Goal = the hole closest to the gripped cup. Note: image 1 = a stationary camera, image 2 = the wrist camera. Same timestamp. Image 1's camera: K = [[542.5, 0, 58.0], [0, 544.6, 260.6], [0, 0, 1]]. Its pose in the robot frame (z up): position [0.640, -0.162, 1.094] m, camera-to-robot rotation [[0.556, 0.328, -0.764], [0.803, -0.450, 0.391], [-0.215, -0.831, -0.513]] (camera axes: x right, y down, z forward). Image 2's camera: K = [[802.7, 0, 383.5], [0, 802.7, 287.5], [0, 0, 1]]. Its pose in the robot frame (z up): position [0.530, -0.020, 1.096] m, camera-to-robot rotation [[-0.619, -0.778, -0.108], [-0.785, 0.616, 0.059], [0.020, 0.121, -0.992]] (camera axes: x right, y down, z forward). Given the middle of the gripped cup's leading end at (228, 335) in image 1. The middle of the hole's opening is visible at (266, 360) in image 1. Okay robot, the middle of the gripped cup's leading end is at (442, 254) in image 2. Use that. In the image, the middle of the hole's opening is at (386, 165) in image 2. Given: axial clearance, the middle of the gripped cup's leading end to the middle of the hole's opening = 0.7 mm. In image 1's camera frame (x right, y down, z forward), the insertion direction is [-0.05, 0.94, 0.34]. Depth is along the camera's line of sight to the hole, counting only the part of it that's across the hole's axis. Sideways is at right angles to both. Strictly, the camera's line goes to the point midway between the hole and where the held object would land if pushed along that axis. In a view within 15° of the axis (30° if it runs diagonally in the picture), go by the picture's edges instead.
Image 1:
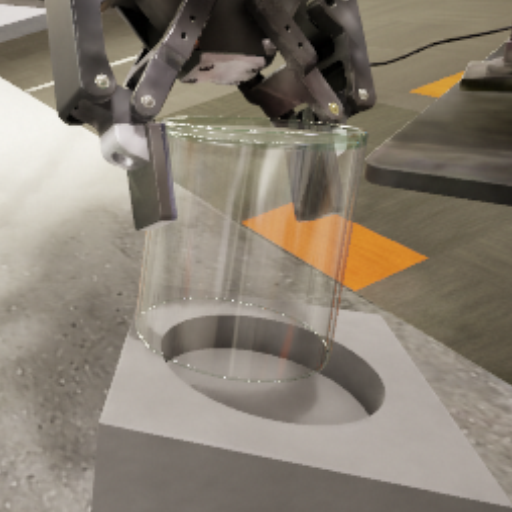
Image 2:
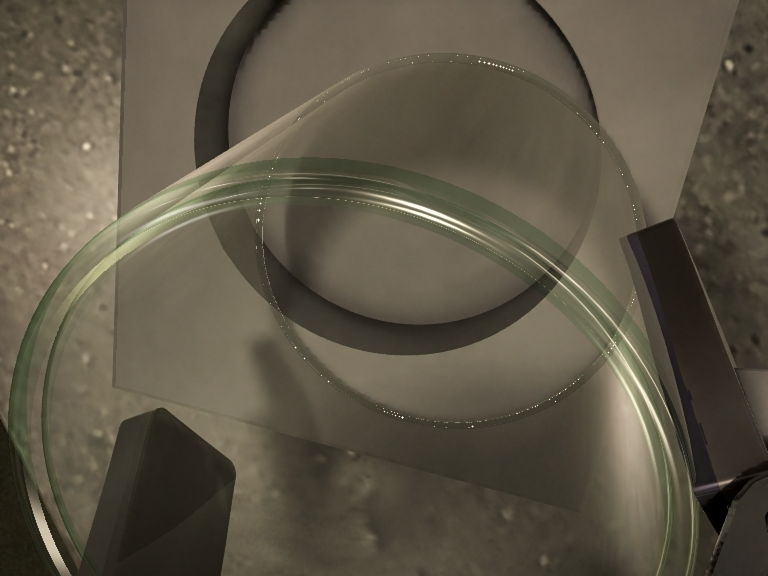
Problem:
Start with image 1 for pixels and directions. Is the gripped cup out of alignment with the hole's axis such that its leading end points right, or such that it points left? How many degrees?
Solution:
right, 1°

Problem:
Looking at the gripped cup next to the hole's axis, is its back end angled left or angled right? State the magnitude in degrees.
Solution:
left, 1°

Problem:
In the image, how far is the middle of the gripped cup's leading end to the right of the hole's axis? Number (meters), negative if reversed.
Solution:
-0.017

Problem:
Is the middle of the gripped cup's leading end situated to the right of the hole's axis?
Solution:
no

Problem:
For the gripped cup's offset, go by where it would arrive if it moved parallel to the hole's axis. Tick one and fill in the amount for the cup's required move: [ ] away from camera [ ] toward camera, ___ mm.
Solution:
Toward camera, 14 mm

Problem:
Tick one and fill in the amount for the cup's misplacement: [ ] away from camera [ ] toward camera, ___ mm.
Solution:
Away from camera, 14 mm

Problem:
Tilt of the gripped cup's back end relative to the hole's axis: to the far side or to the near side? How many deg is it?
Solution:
0°
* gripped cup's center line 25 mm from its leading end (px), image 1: (235, 281)
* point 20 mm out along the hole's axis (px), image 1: (275, 315)
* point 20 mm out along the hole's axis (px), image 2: (361, 187)
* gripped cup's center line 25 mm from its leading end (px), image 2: (422, 298)
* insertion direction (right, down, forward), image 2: [0.23, -0.34, 0.91]
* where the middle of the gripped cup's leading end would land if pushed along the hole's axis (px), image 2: (442, 253)
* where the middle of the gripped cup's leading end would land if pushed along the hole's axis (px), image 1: (227, 336)

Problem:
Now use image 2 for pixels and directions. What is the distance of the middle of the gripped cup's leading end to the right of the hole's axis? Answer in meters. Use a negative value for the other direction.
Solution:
0.012

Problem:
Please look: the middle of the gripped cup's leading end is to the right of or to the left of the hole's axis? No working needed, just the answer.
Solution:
right
